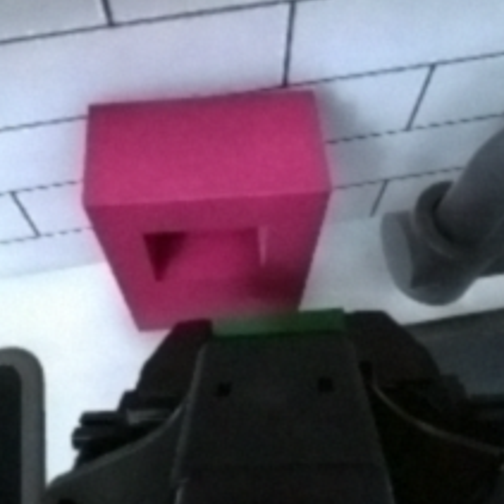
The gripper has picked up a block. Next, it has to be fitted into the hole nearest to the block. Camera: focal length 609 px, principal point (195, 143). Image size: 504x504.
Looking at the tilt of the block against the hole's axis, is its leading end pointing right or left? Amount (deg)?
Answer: 0°
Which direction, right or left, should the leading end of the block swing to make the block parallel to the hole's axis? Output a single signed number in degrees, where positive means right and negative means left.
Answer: 0
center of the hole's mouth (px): (207, 256)
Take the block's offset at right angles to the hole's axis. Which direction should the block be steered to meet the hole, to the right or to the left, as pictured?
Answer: It should be steered to the left.
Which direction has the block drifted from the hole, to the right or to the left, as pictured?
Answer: It has drifted to the right.
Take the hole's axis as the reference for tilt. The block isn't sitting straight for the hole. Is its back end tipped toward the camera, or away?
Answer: Away
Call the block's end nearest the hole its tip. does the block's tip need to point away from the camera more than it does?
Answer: yes
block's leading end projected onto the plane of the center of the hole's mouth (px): (270, 252)
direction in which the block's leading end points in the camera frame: [-0.06, -0.93, 0.36]
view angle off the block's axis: 86°
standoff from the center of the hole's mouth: 21.6 mm
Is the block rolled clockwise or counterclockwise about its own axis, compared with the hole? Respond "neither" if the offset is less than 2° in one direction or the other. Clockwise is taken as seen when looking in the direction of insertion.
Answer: counterclockwise
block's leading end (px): (278, 318)
